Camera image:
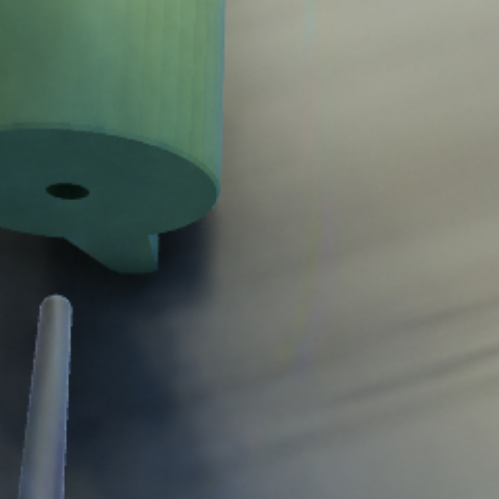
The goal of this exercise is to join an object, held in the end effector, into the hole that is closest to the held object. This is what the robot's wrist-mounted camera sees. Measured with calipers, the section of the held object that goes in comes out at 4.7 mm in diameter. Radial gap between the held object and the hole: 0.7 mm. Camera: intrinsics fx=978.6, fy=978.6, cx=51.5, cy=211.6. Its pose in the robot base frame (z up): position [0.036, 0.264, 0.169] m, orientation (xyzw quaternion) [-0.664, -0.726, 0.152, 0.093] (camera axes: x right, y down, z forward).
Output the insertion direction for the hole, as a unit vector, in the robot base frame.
[-1.00, -0.02, 0.00]
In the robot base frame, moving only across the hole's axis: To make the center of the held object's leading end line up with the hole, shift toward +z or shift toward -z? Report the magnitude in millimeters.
9.2 mm -z
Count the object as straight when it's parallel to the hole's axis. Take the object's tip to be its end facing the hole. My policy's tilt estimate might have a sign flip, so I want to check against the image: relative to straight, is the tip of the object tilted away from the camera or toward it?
The tip is tilted away from the camera.
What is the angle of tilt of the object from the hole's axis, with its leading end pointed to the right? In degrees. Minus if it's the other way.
0
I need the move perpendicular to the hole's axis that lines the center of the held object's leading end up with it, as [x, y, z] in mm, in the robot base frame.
[0.0, -0.5, -9.2]
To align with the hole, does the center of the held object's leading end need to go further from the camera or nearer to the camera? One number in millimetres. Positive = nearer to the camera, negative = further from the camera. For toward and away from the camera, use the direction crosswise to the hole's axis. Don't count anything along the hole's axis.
-9.3
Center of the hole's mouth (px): x=67, y=191
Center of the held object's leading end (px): x=56, y=297
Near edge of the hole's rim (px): x=68, y=183
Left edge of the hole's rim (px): x=45, y=189
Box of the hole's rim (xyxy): [45, 183, 89, 199]
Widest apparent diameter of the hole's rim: 44 px
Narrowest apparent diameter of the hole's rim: 16 px
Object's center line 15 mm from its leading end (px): x=47, y=410
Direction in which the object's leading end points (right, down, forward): [0.07, -0.86, 0.50]
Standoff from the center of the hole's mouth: 18.0 mm
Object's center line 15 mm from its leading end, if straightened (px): x=46, y=416
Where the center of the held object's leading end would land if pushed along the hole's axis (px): x=67, y=166
